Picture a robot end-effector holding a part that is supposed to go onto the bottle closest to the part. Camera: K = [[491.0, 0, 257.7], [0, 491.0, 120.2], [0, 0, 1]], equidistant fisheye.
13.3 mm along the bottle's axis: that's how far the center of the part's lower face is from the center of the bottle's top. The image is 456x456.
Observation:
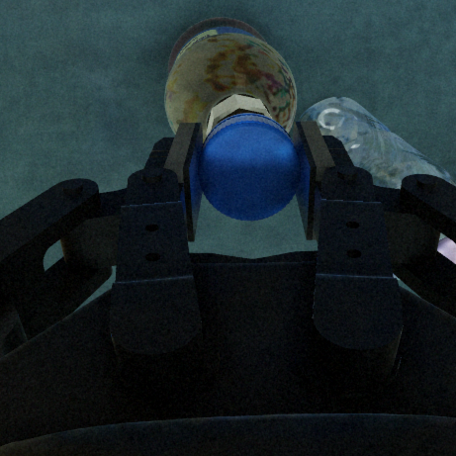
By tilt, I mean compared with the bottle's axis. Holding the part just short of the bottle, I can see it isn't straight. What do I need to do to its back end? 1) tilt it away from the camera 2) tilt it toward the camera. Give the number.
1
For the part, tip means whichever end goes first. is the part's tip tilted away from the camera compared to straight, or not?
yes
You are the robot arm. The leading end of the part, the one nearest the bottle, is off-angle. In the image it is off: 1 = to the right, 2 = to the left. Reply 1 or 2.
1
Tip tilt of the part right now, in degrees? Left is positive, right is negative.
-2°
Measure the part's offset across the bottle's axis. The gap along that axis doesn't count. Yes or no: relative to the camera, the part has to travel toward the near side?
Yes
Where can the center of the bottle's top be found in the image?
(243, 139)
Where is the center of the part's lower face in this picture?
(248, 160)
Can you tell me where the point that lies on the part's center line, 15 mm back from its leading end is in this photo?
(249, 170)
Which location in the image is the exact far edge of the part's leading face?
(262, 204)
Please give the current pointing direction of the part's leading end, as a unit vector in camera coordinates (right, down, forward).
[-0.04, -0.12, 0.99]
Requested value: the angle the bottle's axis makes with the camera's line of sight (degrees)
19 deg
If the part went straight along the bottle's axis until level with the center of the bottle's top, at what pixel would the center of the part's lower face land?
(243, 147)
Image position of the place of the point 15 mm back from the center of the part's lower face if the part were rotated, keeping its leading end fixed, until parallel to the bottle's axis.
(254, 178)
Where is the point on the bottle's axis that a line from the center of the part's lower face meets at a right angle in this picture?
(248, 152)
